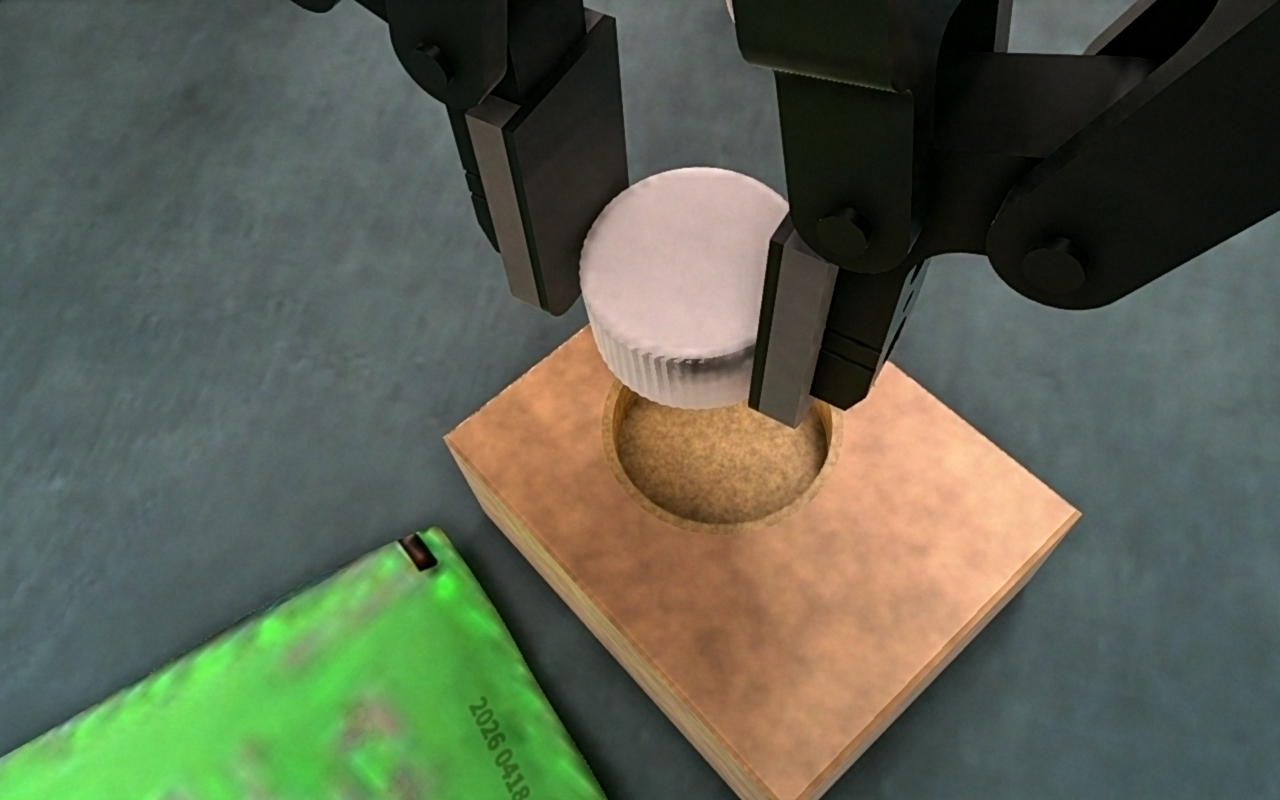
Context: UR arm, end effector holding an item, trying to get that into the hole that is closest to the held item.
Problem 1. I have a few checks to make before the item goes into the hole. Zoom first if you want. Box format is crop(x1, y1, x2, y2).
crop(520, 130, 970, 580)
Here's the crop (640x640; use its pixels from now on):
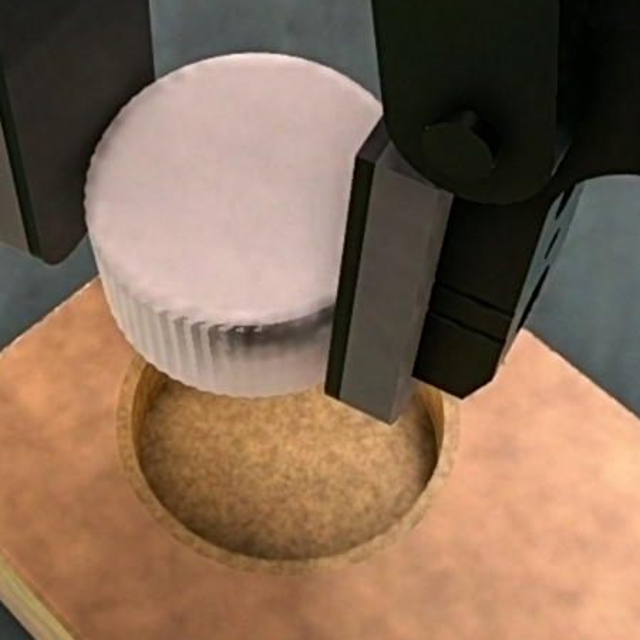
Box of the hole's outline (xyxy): [132, 284, 444, 560]
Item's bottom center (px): (254, 265)
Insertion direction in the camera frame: [0.08, 0.49, 0.87]
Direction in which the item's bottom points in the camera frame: [0.09, 0.43, 0.90]
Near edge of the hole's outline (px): (292, 561)
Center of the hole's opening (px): (286, 415)

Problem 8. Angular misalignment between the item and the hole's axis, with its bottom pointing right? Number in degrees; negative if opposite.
1

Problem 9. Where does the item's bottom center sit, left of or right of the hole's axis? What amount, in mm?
Left, 3 mm

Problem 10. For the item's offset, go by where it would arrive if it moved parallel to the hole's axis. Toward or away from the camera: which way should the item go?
Toward the camera
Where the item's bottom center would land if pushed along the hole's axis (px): (261, 388)
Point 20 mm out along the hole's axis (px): (284, 328)
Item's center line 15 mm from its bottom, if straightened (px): (250, 178)

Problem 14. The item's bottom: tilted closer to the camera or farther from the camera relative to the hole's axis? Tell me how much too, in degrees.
Farther, 3°
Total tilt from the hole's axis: 4°
